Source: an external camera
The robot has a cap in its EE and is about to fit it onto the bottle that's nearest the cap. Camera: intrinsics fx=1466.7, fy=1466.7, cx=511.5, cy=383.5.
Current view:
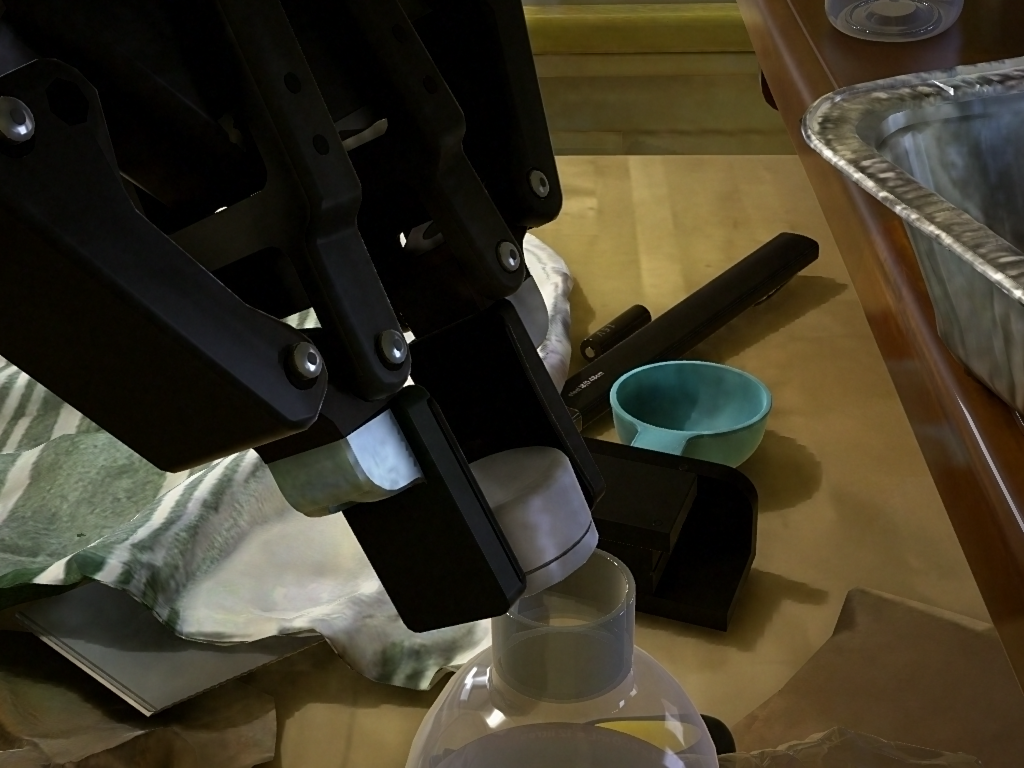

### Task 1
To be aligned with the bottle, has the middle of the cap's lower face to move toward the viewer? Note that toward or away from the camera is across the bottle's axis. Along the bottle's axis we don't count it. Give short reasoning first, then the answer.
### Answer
Bottom at (523,562), bottle at (563,584)
Gap along the axis ≈ 14.6 mm
Pushed straight on, it lands at (524,634)
Its miss has a component of 49.7 px toward the viewer
Scale that way ≈ 3.59 px/mm
Offset = 49.7 / 3.59 = 13.8 mm
Answer: No
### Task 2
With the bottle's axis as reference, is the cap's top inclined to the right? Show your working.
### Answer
Bottom at (523,562)
10 mm back along its center line: (502,509)
If it were straight, that would be at (522,511)
The difference has a component of 20.8 px to the left
At about 6.23 px/mm, that's 20.8 / 6.23 = 3.3 mm
Its top leans asin(3.3 / 10) = 19° that way, so its bottom points to the right
Answer: No
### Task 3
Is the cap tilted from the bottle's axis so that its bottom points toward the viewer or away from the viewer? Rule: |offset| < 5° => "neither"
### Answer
Toward
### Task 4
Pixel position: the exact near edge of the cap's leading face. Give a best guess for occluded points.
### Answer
(516,601)
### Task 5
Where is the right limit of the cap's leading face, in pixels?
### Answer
(600,537)
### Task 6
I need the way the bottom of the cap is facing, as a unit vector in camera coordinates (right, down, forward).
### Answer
[0.34, 0.90, 0.28]
